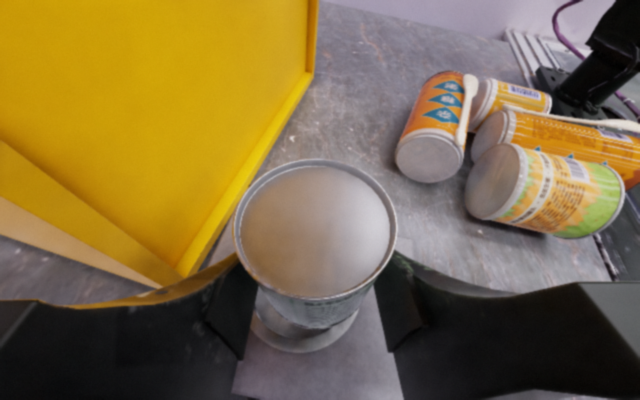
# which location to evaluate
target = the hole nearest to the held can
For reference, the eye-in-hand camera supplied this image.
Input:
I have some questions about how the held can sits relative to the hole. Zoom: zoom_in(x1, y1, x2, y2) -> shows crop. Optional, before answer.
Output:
zoom_in(220, 180, 430, 390)
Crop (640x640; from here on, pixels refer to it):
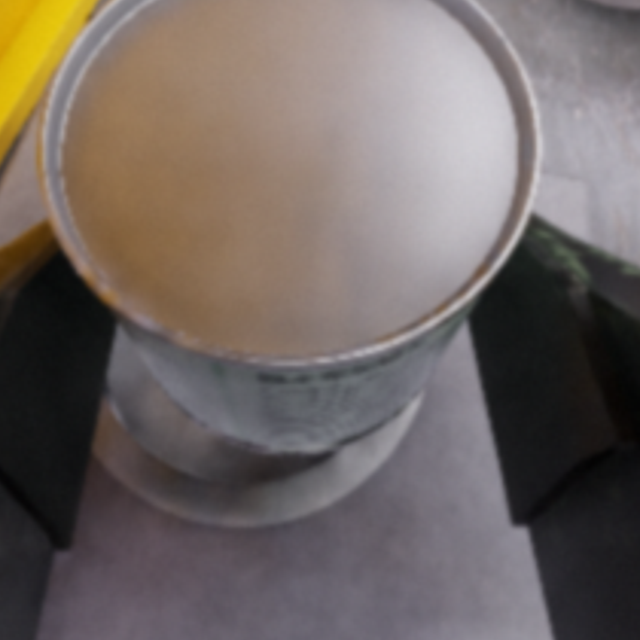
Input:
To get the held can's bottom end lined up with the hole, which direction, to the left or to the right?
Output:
left
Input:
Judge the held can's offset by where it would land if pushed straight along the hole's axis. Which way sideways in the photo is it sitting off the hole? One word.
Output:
right
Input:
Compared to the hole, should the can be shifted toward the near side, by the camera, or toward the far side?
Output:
Toward the near side, 2.3 mm.
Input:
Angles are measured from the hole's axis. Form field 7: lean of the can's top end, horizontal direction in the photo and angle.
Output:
Left, 6°
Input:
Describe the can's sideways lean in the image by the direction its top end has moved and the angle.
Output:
Left, 6°
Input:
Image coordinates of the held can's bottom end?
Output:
(293, 275)
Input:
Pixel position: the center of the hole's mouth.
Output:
(249, 303)
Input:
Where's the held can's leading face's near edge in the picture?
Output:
(261, 452)
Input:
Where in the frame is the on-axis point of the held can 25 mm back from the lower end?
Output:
(292, 226)
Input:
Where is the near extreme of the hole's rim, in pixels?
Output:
(212, 481)
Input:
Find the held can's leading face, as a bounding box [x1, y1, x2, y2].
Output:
[133, 139, 453, 454]
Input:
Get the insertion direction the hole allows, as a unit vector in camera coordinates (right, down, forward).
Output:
[-0.10, 0.56, 0.82]
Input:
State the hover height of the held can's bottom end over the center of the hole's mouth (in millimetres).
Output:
18.4 mm
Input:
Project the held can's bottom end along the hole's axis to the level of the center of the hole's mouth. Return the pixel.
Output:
(286, 301)
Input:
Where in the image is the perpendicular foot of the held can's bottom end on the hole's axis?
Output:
(253, 278)
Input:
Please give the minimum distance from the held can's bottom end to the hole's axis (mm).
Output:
8.5 mm
